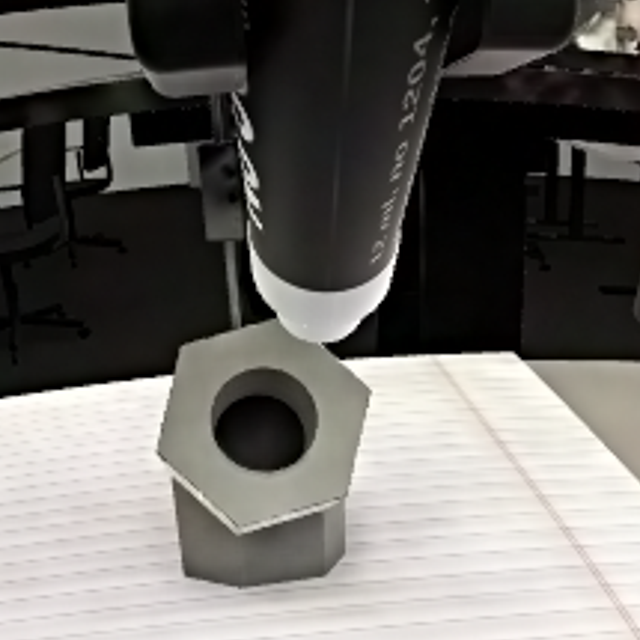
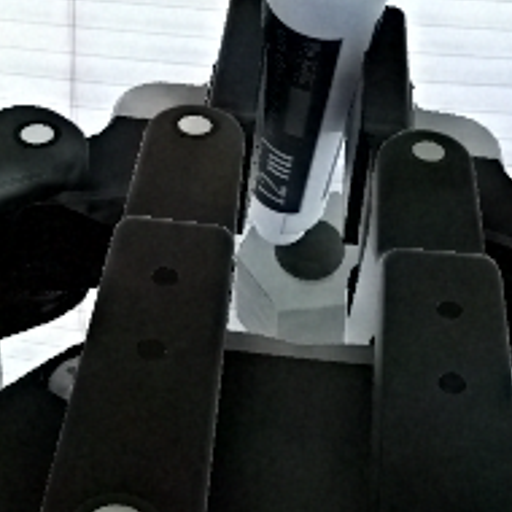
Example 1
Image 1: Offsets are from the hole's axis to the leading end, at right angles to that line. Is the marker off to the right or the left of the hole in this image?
The right

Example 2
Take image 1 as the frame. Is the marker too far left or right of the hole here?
right

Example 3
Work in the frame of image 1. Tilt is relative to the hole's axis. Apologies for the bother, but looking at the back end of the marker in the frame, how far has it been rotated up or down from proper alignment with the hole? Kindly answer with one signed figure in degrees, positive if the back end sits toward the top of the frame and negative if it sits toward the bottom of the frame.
+6°

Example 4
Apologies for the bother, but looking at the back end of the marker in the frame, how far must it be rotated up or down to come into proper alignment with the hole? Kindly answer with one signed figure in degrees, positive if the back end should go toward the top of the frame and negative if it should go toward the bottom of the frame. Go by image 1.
-6°

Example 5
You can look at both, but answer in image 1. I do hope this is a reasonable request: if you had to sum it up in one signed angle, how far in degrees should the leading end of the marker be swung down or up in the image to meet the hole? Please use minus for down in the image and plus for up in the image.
+6°

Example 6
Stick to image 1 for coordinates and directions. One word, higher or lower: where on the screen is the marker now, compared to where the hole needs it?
higher

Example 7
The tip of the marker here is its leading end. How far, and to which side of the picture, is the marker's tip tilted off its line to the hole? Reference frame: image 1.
4° to the right

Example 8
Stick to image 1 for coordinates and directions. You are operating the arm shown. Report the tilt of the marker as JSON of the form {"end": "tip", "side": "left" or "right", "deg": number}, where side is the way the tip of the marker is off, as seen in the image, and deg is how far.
{"end": "tip", "side": "right", "deg": 4}

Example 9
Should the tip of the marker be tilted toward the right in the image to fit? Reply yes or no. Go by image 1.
no
